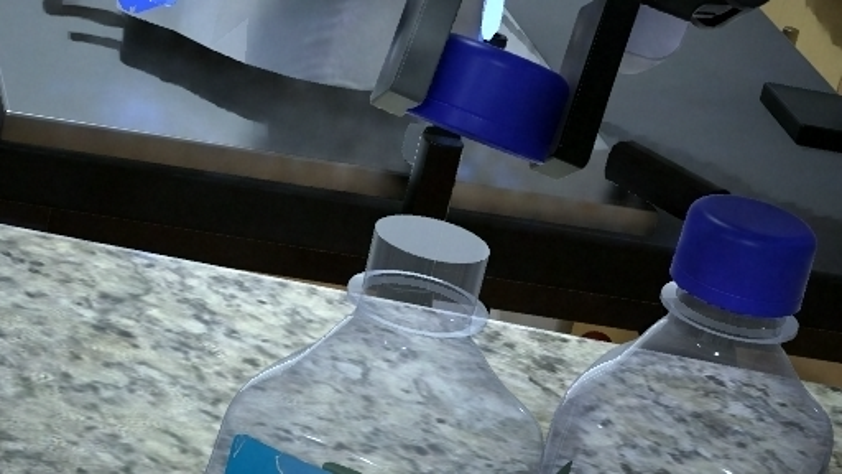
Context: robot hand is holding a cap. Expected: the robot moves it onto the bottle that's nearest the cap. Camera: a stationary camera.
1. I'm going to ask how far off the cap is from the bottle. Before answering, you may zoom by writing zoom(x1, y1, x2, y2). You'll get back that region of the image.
zoom(280, 0, 720, 440)
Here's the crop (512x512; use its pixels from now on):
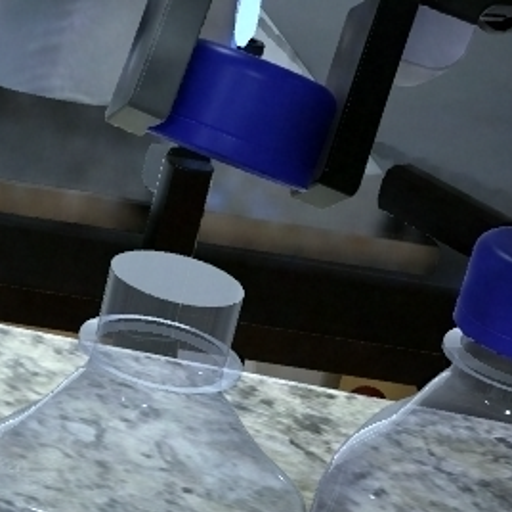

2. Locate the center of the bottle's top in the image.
x=177, y=277

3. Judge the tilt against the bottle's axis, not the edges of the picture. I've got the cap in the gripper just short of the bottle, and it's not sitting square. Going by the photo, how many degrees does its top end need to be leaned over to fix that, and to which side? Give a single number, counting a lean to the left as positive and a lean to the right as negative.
7°

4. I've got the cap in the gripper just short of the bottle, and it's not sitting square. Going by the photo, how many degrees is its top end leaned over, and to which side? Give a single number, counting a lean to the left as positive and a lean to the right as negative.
-7°

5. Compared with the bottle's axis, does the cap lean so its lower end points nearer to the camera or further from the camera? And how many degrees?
19° nearer

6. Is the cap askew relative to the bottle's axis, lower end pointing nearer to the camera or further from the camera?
nearer

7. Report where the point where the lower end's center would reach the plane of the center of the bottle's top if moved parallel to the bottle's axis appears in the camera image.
x=189, y=297

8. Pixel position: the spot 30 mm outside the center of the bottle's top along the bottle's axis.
x=216, y=123

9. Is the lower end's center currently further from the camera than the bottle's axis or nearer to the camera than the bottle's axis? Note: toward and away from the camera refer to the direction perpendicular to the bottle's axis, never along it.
nearer

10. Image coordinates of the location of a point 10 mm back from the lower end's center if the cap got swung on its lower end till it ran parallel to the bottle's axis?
x=237, y=108

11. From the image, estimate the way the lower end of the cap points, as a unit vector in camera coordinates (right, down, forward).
[-0.36, 0.93, 0.01]

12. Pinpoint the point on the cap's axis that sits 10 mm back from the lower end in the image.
x=245, y=108

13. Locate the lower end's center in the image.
x=224, y=161

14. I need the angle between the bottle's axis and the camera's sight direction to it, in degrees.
70

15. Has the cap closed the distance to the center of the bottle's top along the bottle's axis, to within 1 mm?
no
